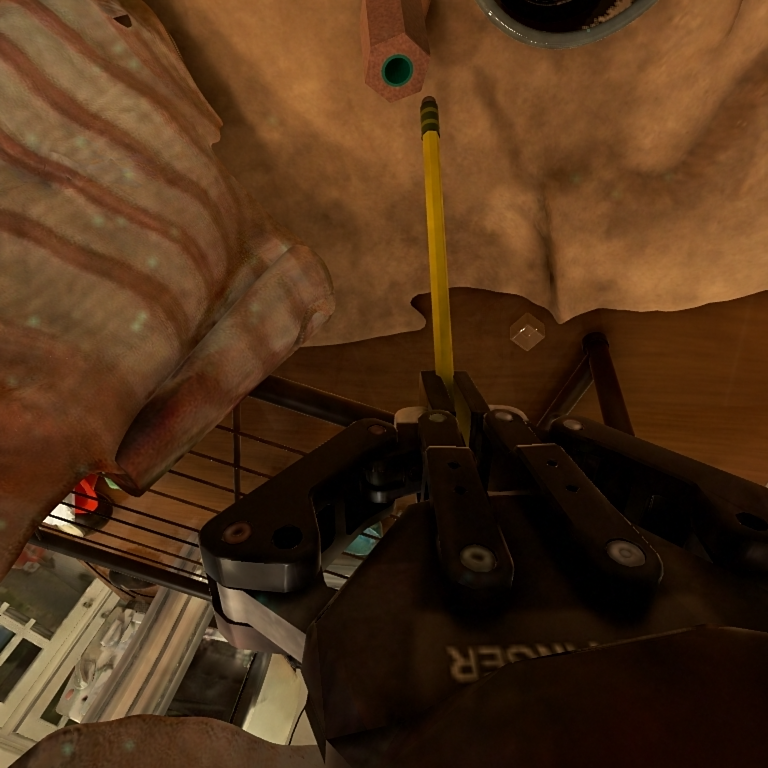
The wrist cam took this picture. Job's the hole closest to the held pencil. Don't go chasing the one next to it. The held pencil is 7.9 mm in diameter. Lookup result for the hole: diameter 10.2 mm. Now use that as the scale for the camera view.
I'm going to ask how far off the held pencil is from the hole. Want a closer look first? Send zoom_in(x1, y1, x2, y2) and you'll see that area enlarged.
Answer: zoom_in(320, 10, 480, 170)
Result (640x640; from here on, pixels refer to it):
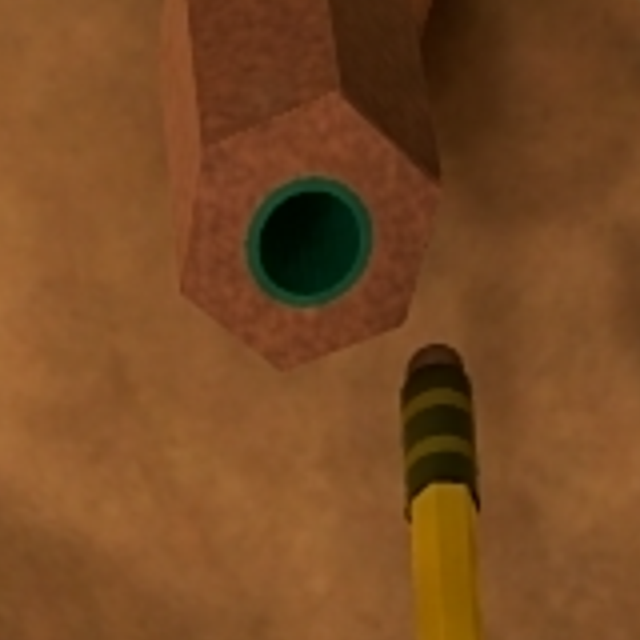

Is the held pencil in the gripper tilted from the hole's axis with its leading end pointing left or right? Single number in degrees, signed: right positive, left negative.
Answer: +5

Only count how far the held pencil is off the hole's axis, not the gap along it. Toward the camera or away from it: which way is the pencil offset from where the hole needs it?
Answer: Away

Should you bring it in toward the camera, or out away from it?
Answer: In toward the camera

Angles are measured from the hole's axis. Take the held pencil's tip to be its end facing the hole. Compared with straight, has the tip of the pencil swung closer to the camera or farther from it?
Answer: closer

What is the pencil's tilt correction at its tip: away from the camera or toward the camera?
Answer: The tip needs 9° away from the camera.

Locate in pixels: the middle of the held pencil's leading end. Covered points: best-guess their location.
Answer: (434, 362)

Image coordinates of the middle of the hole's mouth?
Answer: (309, 244)

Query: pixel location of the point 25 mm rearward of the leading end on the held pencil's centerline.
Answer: (446, 568)

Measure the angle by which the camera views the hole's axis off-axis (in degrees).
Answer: 35°

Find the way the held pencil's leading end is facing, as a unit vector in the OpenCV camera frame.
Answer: [-0.03, -0.98, 0.18]

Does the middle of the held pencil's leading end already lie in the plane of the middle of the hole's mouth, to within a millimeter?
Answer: Yes

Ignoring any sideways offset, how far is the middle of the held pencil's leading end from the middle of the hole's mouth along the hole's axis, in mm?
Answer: 0 mm

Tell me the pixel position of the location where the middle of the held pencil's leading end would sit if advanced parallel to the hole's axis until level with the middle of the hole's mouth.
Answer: (433, 360)
